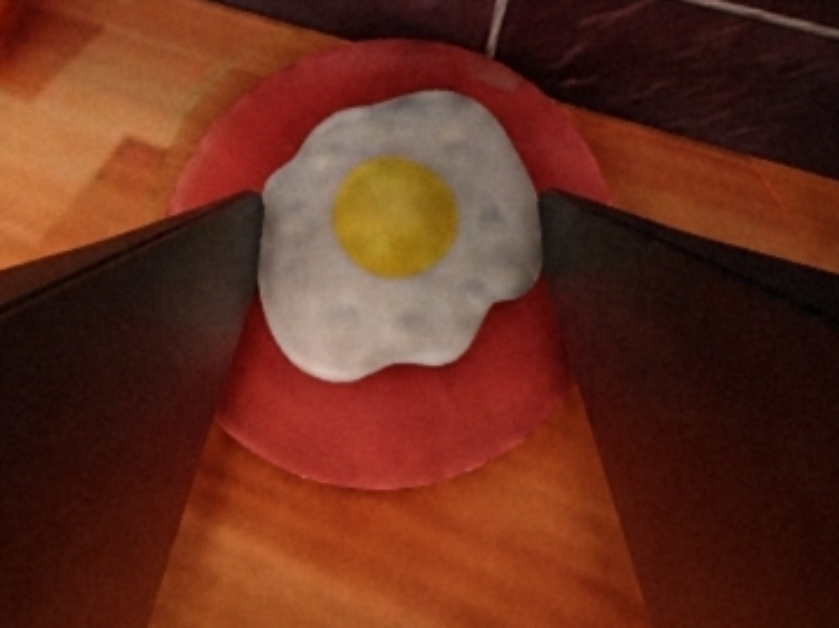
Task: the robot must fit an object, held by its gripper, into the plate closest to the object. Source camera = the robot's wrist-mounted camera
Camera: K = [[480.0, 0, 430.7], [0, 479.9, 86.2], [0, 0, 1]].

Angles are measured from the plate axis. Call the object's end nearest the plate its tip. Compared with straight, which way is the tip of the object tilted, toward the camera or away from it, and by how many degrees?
Away from the camera, 9°
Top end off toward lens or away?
toward
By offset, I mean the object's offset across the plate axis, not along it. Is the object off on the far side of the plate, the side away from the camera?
No
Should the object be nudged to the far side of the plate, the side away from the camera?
Yes
